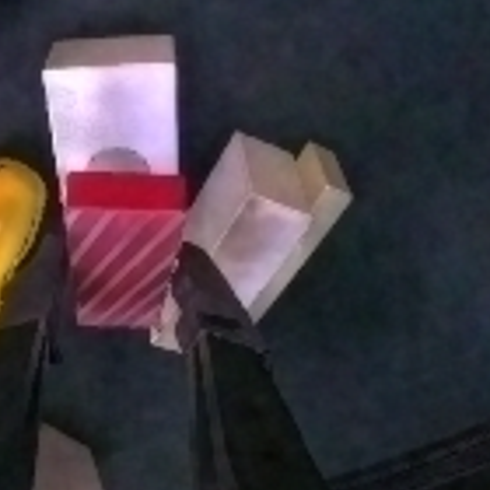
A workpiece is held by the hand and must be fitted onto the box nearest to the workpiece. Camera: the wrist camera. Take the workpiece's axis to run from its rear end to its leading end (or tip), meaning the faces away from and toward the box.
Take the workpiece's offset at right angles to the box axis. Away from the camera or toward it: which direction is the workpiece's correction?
Toward the camera.
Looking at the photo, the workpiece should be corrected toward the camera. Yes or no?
Yes
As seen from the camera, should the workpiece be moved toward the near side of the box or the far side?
near
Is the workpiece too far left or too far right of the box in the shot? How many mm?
Right, 2.3 mm
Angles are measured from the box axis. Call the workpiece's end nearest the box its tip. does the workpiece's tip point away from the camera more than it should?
no
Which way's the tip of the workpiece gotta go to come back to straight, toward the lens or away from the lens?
Away
